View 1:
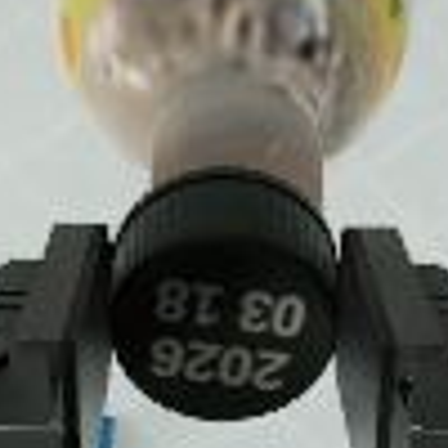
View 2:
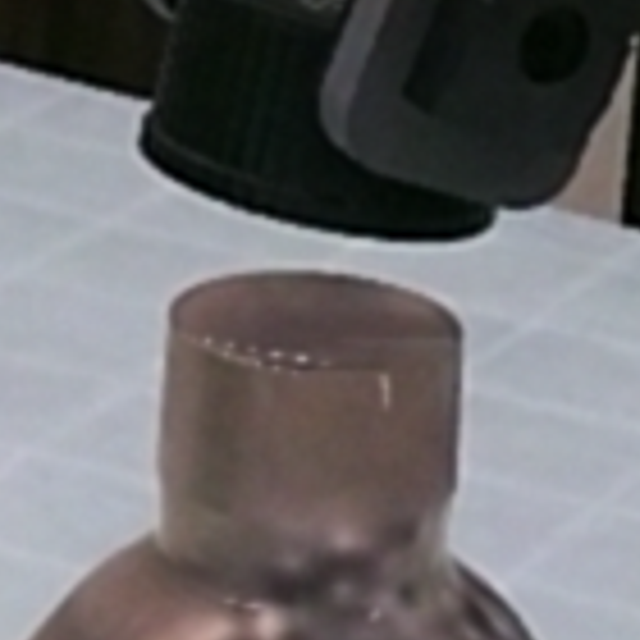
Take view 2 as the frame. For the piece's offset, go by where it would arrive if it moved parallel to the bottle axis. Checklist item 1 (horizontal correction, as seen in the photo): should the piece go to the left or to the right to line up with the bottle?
Right

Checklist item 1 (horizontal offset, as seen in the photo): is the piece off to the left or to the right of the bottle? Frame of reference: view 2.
Left

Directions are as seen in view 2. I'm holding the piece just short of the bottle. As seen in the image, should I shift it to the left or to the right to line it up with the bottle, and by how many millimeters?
To the right, 0.9 mm

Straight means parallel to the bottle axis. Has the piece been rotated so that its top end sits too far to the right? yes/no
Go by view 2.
yes

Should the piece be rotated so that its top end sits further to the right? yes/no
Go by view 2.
no

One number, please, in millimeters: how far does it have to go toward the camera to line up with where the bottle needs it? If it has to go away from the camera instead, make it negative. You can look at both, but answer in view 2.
+1.7 mm

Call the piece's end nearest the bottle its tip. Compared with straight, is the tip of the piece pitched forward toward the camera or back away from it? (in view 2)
The tip is pitched forward toward the camera.
